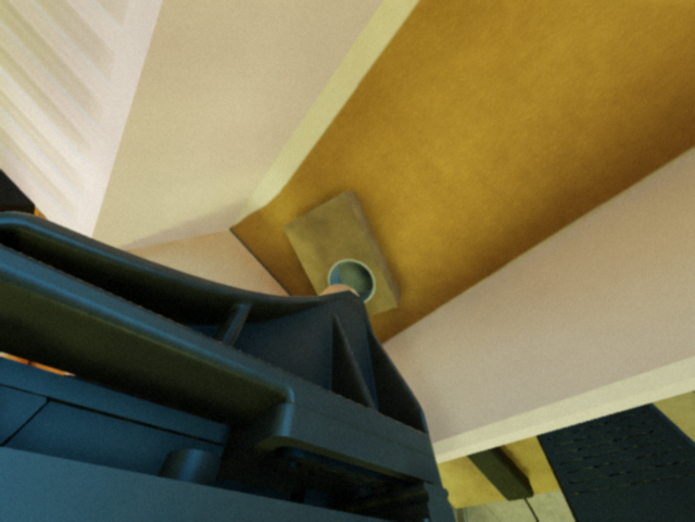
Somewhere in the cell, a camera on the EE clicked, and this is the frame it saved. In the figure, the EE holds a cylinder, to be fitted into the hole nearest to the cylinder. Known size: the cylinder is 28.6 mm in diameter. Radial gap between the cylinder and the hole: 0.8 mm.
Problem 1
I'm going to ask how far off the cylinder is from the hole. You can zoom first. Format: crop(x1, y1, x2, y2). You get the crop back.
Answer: crop(260, 230, 390, 360)
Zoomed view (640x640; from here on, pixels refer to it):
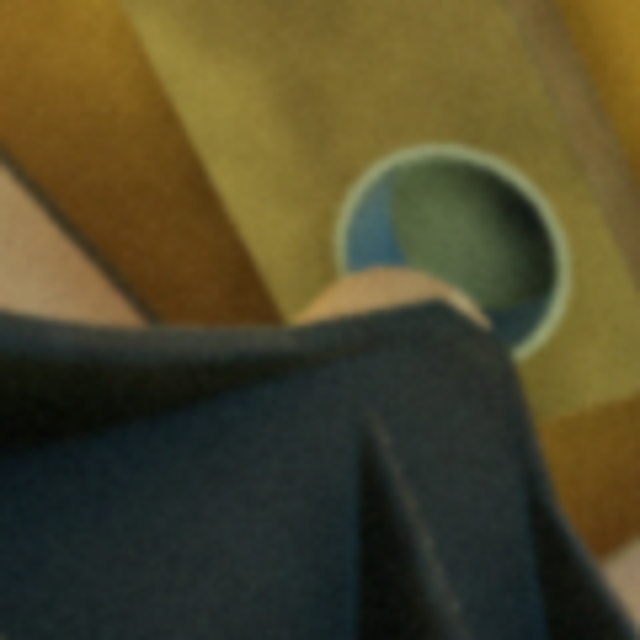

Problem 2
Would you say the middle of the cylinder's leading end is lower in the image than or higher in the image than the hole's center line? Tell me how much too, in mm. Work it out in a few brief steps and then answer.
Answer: Leading end at (401, 368), hole at (448, 262)
Gap along the axis ≈ 11.0 mm
Pushed straight in, it lands at (427, 332)
Its miss has a component of 73.3 px down in the image
Scale that way ≈ 6.61 px/mm
Offset = 73.3 / 6.61 = 11.1 mm
Answer: 11.1 mm lower

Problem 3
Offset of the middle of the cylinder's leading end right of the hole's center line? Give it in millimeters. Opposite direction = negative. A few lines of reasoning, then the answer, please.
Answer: Leading end at (401, 368), hole at (448, 262)
Gap along the axis ≈ 11.0 mm
Pushed straight in, it lands at (427, 332)
Its miss has a component of 21.1 px left
Scale that way ≈ 6.94 px/mm
Offset = 21.1 / 6.94 = 3.0 mm
Answer: -3.0

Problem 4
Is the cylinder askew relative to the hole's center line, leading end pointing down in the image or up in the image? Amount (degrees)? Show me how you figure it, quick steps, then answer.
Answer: Leading end at (401, 368)
10 mm back along its center line: (375, 404)
If it were straight, that would be at (375, 406)
The difference has a component of 1.3 px up in the image
At about 7.2 px/mm, that's 1.3 / 7.2 = 0.2 mm
Its back end leans asin(0.2 / 10) = 1° that way, so its leading end points down in the image
Answer: 1 degree down
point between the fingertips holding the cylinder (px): (379, 394)
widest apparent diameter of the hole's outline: 222 px
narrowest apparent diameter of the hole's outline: 195 px
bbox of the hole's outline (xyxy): [345, 157, 557, 362]
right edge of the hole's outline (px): (557, 275)
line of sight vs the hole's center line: 28 degrees
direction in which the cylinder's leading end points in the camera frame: [0.31, -0.27, 0.91]
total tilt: 1 degree
